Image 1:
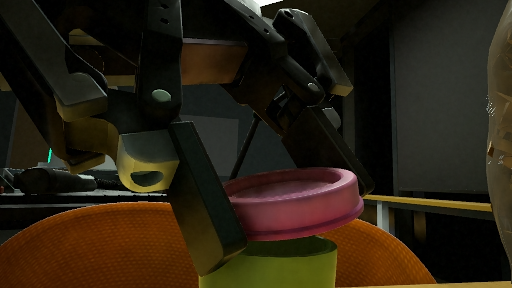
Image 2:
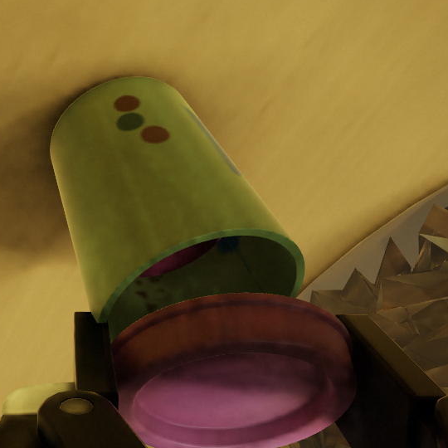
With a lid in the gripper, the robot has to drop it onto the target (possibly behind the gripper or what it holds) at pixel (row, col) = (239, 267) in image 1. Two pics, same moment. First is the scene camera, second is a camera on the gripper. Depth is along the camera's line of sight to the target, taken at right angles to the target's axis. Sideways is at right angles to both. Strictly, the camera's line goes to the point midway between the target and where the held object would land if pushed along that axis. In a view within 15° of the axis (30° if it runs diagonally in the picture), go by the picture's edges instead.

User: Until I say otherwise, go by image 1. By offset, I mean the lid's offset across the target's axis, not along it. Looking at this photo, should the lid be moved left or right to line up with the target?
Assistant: It should be moved left.

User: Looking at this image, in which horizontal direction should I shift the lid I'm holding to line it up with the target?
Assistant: To the left.

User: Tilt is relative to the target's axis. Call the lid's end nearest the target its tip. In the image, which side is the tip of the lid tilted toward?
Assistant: Right

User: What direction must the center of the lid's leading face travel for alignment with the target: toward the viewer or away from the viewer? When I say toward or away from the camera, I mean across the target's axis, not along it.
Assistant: Away

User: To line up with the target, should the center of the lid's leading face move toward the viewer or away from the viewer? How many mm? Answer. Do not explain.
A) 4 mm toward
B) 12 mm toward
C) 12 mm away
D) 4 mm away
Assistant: D

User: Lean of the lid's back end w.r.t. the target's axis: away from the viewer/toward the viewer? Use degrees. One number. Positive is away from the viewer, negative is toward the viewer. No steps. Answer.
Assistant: -12

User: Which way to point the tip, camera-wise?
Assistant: Toward the camera.
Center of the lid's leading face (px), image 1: (283, 209)
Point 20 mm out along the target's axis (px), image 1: (269, 178)
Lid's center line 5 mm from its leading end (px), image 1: (281, 194)
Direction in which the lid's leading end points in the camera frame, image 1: [0.14, 0.99, 0.05]
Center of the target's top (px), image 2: (202, 306)
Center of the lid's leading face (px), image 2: (224, 362)
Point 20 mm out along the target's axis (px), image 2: (243, 389)
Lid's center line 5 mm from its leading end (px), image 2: (228, 385)
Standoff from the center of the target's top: 10 mm
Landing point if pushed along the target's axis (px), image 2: (205, 322)
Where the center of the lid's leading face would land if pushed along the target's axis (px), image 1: (282, 242)
